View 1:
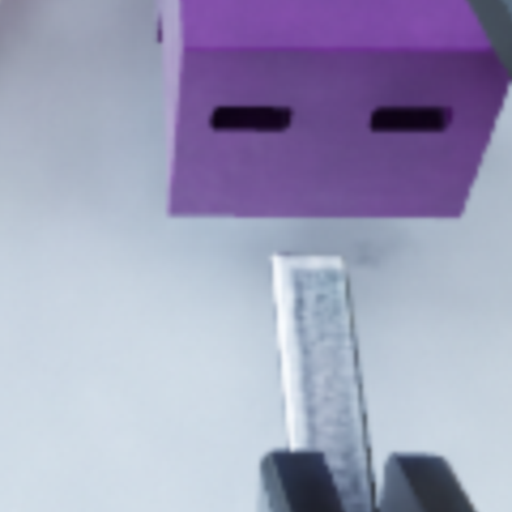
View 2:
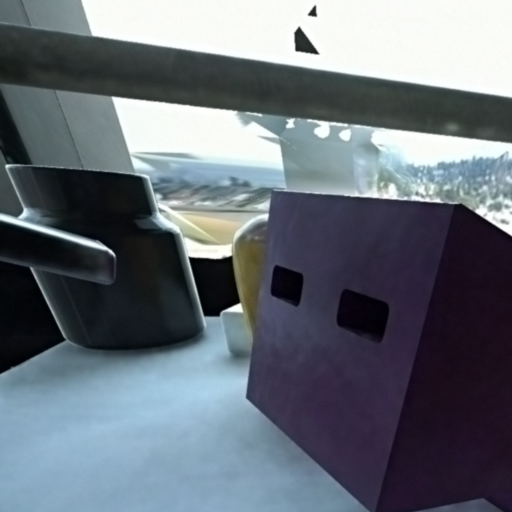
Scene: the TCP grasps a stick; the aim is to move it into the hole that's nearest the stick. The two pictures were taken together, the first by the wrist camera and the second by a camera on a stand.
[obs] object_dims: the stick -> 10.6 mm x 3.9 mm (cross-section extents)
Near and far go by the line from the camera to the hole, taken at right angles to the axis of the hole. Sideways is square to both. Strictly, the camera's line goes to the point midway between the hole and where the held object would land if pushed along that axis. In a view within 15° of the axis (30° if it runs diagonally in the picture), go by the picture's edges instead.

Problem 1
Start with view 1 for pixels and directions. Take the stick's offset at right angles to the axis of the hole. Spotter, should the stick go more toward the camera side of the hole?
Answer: Yes
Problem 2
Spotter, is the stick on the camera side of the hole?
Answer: No
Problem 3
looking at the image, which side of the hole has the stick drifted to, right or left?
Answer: right
